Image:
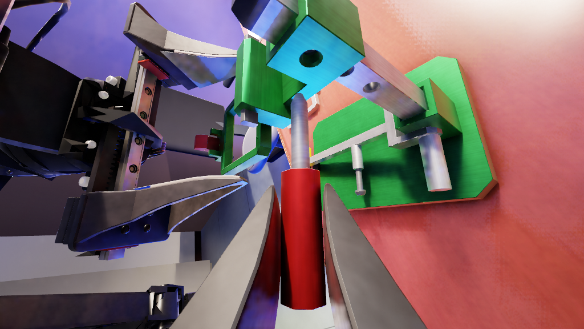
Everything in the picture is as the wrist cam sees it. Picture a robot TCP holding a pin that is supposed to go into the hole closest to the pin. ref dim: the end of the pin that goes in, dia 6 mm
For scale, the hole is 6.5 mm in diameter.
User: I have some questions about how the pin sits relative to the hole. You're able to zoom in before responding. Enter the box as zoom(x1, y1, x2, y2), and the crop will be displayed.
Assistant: zoom(230, 40, 410, 220)
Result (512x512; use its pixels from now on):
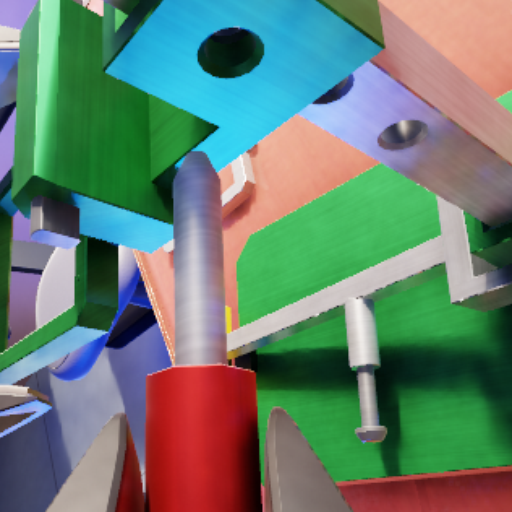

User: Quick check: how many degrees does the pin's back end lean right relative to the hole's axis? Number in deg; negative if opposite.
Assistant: -1

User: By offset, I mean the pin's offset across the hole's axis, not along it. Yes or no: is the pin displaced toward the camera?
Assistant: No
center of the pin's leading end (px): [196, 155]
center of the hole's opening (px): [230, 52]
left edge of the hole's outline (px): [203, 55]
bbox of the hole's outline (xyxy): [203, 31, 257, 72]
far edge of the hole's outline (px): [230, 72]
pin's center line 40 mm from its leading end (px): [203, 477]
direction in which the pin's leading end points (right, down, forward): [-0.01, -0.96, 0.29]
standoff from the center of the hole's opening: 12.8 mm
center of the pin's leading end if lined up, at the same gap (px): [236, 139]
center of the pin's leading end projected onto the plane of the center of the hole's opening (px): [191, 71]
